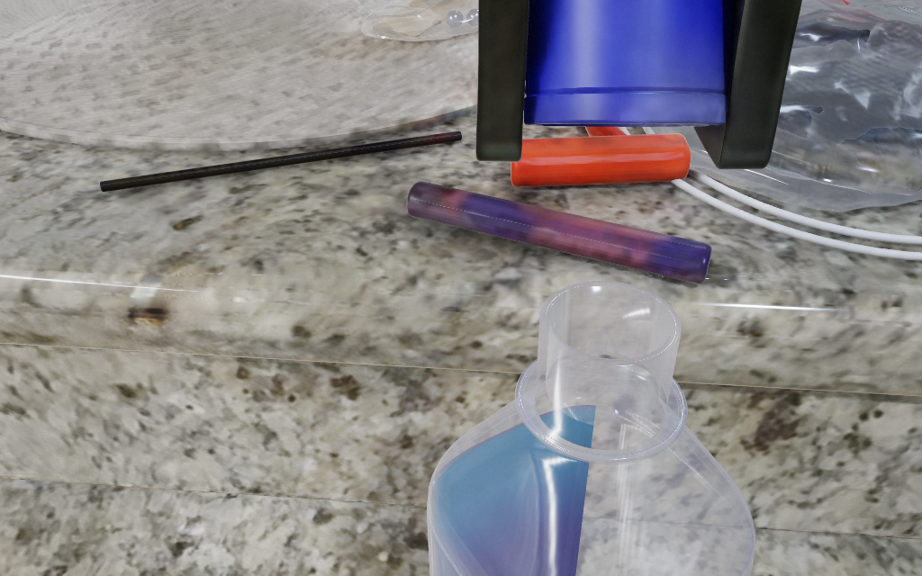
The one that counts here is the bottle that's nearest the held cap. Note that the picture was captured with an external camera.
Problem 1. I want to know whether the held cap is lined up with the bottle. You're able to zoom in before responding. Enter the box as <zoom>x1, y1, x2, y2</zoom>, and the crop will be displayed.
<zoom>370, 0, 890, 520</zoom>
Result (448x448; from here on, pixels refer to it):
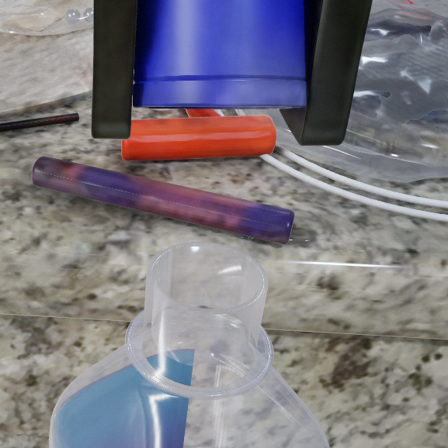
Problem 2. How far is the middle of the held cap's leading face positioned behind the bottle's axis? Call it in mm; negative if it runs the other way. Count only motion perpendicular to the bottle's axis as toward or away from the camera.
0.2
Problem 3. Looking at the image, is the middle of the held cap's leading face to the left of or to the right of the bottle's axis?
Left
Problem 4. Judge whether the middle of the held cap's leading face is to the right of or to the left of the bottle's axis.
Left
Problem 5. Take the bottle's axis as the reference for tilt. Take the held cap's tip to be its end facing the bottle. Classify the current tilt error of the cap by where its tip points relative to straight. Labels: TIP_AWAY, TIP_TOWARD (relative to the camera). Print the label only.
TIP_TOWARD
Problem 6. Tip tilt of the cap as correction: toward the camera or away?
As correction, the tip should be tilted 25° away from the camera.
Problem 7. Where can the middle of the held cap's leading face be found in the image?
(218, 107)
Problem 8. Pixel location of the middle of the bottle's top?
(206, 275)
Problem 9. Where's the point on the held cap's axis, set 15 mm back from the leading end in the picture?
(222, 20)
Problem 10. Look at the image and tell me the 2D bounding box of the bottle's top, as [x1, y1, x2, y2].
[146, 241, 268, 315]
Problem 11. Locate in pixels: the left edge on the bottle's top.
(146, 267)
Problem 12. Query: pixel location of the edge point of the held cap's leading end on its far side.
(221, 109)
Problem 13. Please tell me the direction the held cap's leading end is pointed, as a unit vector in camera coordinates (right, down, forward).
[-0.01, 0.98, 0.18]
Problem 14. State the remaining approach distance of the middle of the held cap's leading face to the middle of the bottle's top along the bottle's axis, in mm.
37.6 mm
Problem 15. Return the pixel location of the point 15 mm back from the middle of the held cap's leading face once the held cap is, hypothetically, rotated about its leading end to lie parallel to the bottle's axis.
(228, 23)
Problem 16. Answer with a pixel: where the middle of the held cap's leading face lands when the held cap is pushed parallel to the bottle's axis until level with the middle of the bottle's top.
(198, 273)
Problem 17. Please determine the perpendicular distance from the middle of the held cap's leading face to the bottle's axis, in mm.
1.8 mm
